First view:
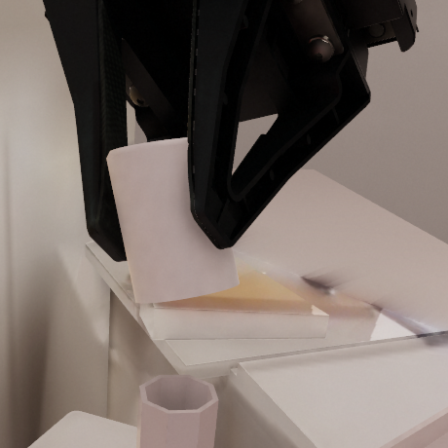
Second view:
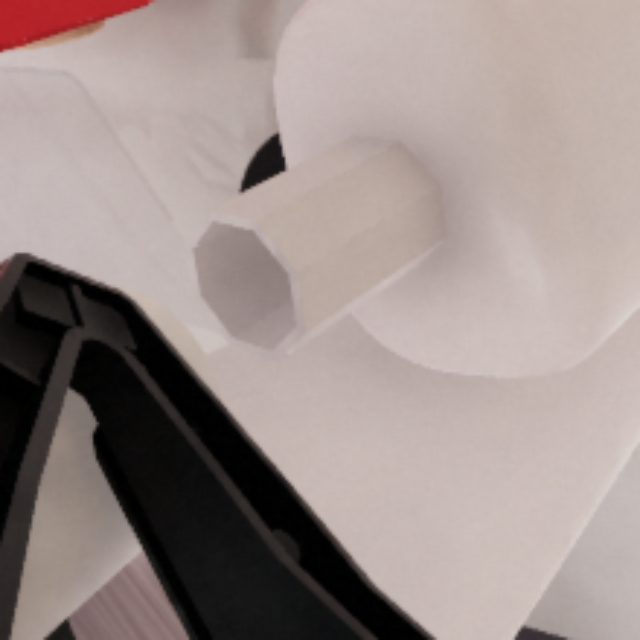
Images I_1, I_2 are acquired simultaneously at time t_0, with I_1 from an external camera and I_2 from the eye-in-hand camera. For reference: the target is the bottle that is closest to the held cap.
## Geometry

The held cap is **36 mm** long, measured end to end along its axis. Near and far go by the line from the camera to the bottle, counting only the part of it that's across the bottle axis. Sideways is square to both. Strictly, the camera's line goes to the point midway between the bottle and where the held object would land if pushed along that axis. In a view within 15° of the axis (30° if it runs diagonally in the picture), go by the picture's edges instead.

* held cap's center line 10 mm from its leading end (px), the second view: [65, 434]
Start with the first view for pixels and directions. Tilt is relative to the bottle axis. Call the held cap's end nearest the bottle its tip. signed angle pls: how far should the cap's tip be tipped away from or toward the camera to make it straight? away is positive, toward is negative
+16.8°
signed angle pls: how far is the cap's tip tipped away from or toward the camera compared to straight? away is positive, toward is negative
-16.8°
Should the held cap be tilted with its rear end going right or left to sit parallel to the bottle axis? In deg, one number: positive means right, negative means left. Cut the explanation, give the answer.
+15.5
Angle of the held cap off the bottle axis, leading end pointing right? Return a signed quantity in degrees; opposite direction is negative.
+15.5
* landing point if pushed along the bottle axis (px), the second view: [272, 302]
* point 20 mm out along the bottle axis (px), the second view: [129, 354]
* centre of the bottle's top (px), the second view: [242, 286]
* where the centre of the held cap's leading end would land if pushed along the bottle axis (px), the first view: [181, 383]
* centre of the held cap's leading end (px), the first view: [188, 292]
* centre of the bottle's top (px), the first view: [179, 393]
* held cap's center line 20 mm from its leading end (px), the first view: [172, 212]
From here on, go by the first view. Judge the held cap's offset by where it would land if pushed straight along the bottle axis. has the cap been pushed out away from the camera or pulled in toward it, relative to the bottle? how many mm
pushed out away from the camera, 4.9 mm
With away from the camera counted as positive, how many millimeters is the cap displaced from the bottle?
4.9 mm
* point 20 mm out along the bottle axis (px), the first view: [184, 324]
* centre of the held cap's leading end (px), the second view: [115, 401]
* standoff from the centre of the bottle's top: 26.5 mm
